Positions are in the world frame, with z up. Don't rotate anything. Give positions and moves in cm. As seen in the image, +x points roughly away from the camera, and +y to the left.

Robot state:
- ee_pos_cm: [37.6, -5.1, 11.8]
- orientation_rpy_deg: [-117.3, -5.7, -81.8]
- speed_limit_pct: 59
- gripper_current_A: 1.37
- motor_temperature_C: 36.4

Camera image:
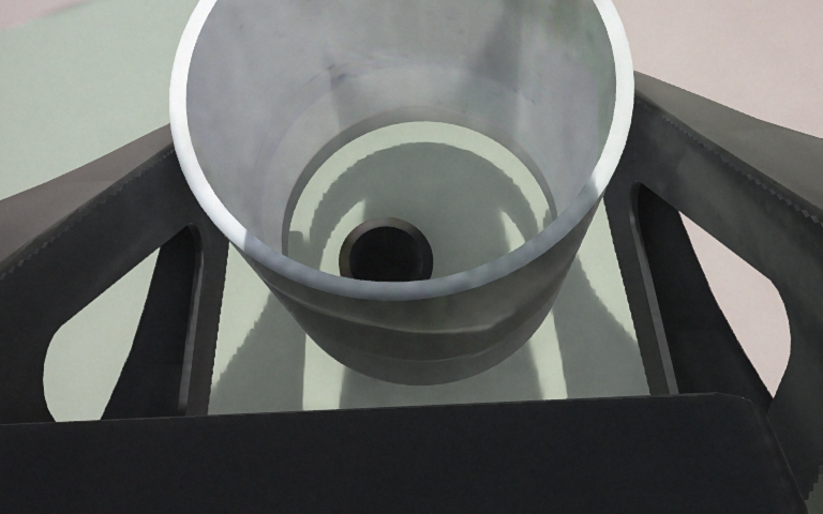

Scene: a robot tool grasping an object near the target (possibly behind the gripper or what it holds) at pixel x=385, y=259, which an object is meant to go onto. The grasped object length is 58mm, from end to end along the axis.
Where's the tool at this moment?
[37.6, -5.1, 11.8]
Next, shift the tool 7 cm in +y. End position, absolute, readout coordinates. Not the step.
[37.6, 1.9, 11.8]
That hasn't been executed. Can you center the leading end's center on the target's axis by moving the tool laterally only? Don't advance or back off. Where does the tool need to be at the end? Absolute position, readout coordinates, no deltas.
[37.3, -4.5, 11.8]
